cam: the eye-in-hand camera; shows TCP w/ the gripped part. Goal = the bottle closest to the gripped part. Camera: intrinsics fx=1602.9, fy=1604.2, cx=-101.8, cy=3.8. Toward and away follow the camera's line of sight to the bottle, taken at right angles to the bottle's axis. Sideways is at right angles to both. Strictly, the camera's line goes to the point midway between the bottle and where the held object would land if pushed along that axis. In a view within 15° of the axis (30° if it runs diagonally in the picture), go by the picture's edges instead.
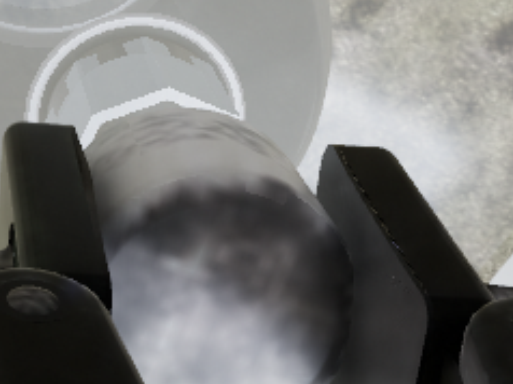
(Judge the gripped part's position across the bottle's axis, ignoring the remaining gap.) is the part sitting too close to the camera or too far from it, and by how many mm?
too far from the camera, 2.8 mm

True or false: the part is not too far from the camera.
False

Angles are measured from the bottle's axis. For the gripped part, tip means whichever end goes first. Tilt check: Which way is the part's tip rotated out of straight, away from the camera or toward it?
The tip is rotated 3° away from the camera.
